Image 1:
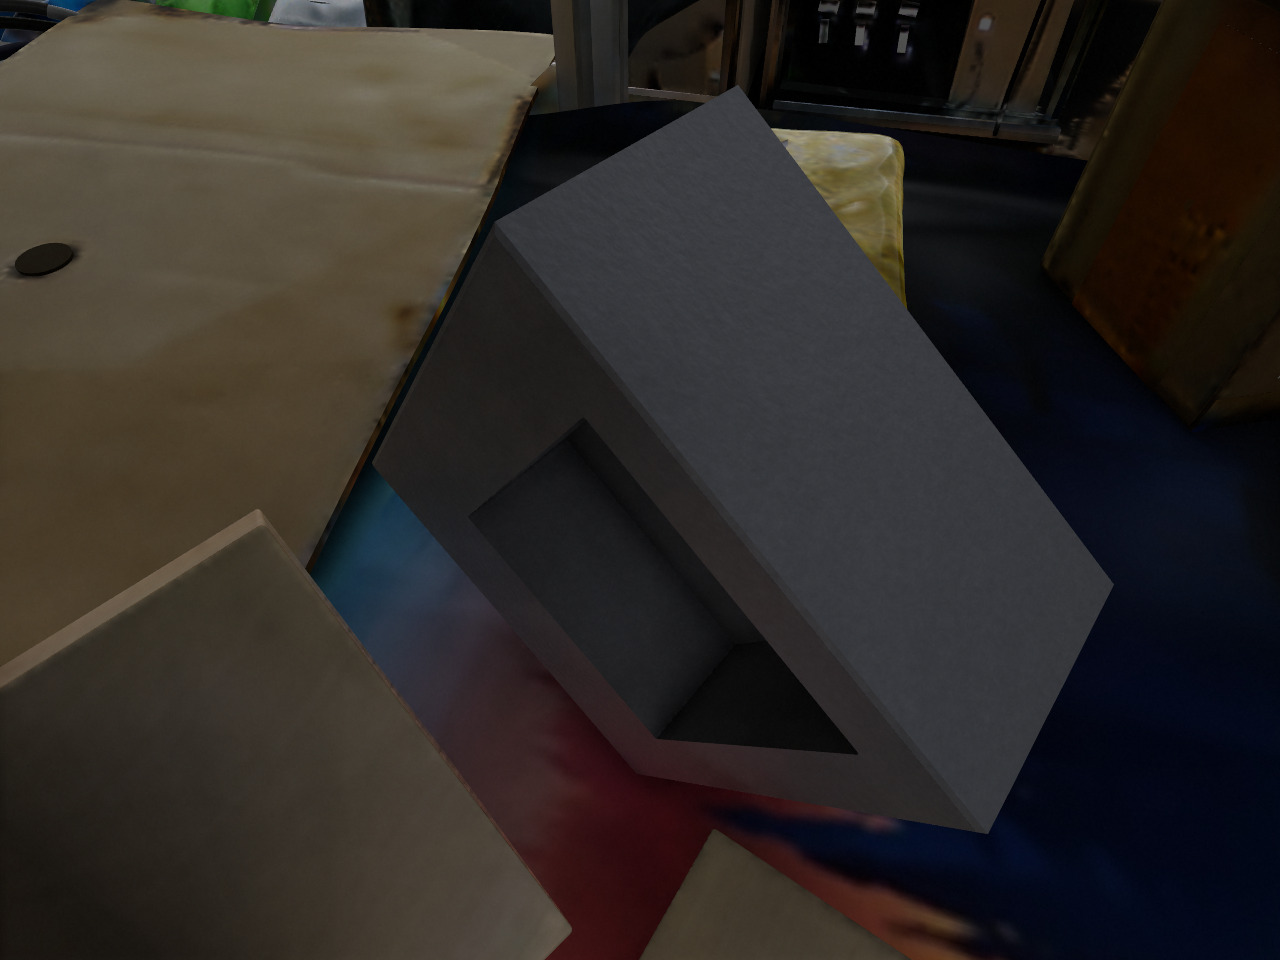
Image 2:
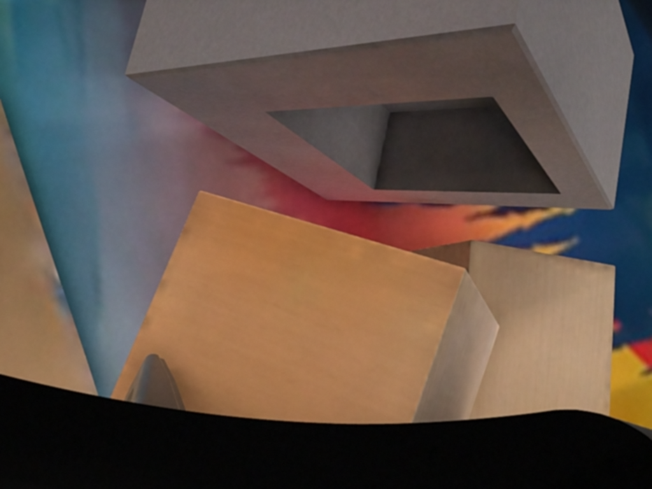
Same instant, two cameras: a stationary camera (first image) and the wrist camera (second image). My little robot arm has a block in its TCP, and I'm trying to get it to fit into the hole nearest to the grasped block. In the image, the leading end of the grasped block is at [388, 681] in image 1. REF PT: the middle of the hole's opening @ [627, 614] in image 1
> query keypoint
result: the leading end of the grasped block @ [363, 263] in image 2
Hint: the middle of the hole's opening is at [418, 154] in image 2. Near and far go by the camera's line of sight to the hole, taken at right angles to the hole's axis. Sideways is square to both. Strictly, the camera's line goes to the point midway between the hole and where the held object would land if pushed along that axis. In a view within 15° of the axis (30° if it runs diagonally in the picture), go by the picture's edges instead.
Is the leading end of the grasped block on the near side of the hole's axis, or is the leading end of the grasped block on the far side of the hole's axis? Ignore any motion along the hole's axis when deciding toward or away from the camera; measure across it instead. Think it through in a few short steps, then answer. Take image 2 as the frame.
Image 2: leading end at [363, 263], hole at [418, 154]
Image 1: leading end at [388, 681], hole at [627, 614]
Let g be the gap along the axis, d the offset away from image 2's camera, and s the offset to the right in image 2
s ≈ -8.3 mm
In image 2 it looks 27.2 mm out along the axis: 0.94 g + 0.34 d + 0.01 s = 27.2
In image 1 it looks -17.6 mm across the axis (right is positive): 0.73 d + 0.69 s = -17.6
Solving: g = 34.9 mm, d = -16.3 mm
Answer: near side
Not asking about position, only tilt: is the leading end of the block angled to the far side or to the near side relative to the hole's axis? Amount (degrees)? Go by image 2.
1 degree to the near side
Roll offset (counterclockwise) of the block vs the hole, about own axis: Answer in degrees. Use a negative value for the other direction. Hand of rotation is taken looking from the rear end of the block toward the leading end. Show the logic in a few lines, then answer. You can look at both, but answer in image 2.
Across its leading end, its midline runs from [258, 231] to [486, 302]
Matched to the hole, that would run from [270, 238] to [480, 295]
So it's rolled about 12° clockwise
Answer: -12
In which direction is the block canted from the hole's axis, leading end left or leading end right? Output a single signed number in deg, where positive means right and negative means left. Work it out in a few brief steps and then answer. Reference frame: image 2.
Leading end at [363, 263]
30 mm back along its center line: [316, 385]
If it were straight, that would be at [336, 392]
The difference has a component of 20.8 px left
At about 4.41 px/mm, that's 20.8 / 4.41 = 4.7 mm
Its rear end leans asin(4.7 / 30) = 9° that way, so its leading end points right
Answer: 9
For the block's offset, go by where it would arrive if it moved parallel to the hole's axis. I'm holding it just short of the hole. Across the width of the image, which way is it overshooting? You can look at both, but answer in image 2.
To the left.
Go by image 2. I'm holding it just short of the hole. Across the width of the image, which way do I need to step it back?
To the right.
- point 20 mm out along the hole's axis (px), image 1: [544, 700]
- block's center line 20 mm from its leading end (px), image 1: [257, 781]
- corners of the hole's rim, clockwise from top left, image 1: [467, 516], [583, 416], [859, 754], [655, 738]
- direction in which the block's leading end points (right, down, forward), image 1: [0.74, -0.56, 0.38]
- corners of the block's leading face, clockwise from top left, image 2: [198, 189], [466, 268], [500, 325], [302, 261]
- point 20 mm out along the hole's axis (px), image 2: [405, 225]
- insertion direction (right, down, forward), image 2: [0.21, -0.96, 0.18]
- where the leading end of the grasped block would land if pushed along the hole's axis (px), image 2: [391, 125]
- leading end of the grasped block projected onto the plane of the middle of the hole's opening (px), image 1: [560, 529]
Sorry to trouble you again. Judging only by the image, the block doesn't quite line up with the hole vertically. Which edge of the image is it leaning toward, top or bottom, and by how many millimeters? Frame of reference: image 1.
Top, 18.0 mm
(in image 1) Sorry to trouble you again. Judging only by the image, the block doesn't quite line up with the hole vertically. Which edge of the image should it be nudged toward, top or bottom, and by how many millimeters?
Bottom, 18.0 mm
